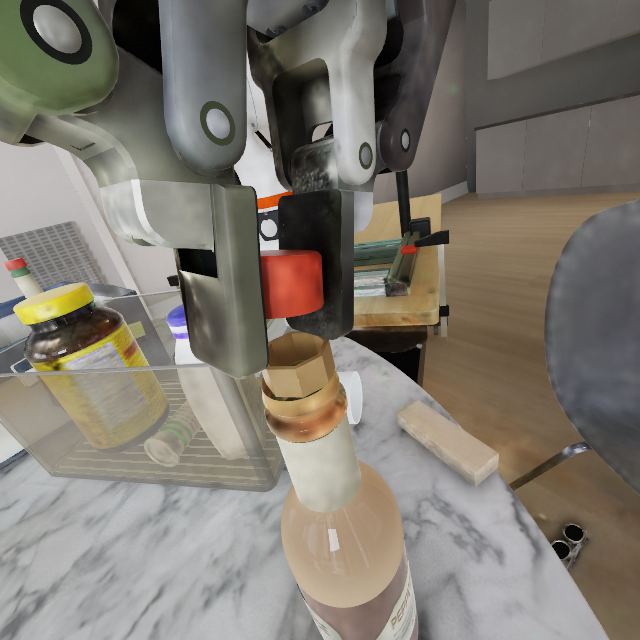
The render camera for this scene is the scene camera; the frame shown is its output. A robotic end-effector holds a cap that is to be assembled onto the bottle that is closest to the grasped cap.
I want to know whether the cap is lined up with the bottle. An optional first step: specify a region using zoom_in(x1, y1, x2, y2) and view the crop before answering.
zoom_in(220, 230, 420, 430)
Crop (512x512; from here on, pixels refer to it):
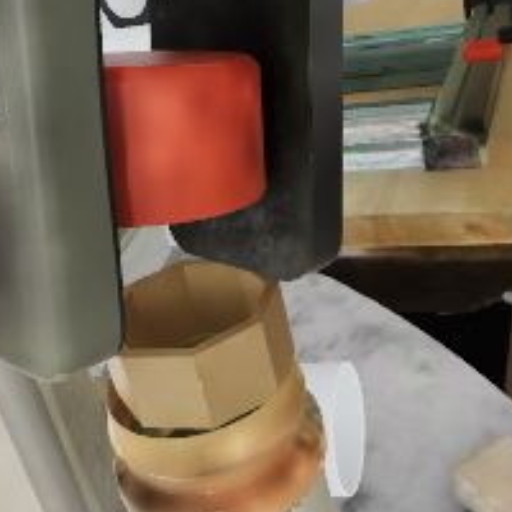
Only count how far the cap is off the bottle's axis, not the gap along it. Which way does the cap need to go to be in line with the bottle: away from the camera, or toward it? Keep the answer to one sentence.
It needs to go away from the camera.
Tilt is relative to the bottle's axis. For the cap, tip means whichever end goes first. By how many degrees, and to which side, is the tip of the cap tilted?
13° to the left
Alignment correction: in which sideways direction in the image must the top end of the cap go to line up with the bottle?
Left
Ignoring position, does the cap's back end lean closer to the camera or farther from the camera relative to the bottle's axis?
farther
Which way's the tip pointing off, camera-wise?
Toward the camera.
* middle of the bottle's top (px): (186, 302)
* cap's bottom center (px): (144, 194)
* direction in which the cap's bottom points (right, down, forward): [0.02, 0.96, 0.27]
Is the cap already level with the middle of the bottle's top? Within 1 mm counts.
no
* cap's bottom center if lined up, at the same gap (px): (149, 174)
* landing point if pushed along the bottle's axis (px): (183, 326)
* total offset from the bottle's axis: 5 mm
